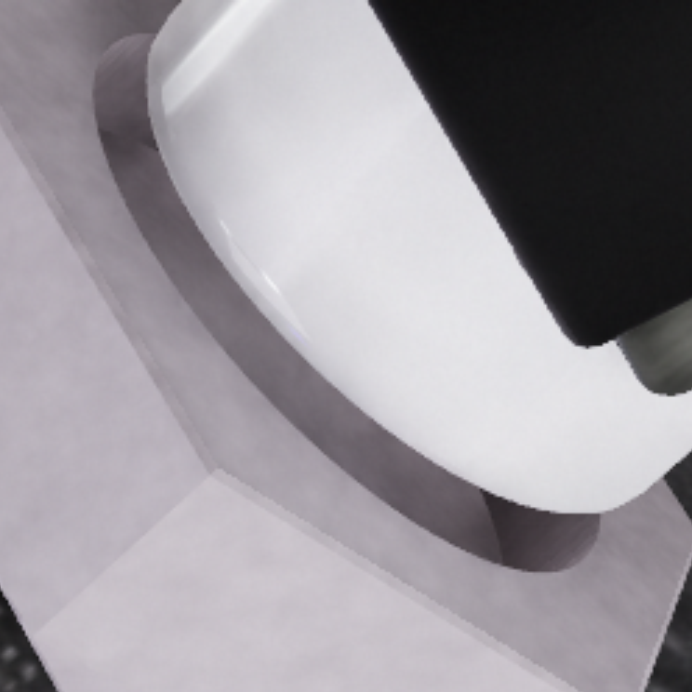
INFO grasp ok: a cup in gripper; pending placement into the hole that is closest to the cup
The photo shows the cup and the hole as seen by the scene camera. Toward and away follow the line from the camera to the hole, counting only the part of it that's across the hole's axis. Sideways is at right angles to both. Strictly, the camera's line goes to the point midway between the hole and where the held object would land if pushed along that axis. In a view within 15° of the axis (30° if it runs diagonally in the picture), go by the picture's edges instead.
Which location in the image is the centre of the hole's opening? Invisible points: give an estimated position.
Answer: (359, 298)
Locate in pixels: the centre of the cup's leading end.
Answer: (397, 269)
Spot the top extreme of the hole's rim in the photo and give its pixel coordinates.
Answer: (120, 39)
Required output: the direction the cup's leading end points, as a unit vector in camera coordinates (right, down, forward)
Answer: [-0.69, 0.63, 0.36]
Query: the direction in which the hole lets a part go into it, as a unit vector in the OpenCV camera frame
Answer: [-0.73, 0.61, 0.31]
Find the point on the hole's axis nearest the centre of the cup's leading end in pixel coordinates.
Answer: (390, 269)
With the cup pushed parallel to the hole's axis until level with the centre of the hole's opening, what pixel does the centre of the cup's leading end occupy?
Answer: (366, 297)
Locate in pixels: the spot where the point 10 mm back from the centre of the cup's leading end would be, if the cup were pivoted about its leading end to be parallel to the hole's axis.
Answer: (467, 205)
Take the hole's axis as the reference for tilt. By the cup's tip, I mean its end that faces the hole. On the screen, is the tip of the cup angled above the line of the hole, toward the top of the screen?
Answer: No
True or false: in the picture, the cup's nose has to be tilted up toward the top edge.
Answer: True
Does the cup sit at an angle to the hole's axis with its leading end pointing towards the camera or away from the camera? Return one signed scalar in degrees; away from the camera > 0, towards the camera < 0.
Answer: +3
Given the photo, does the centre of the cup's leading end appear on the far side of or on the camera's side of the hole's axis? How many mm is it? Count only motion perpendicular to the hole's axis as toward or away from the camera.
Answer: Far side, 2 mm
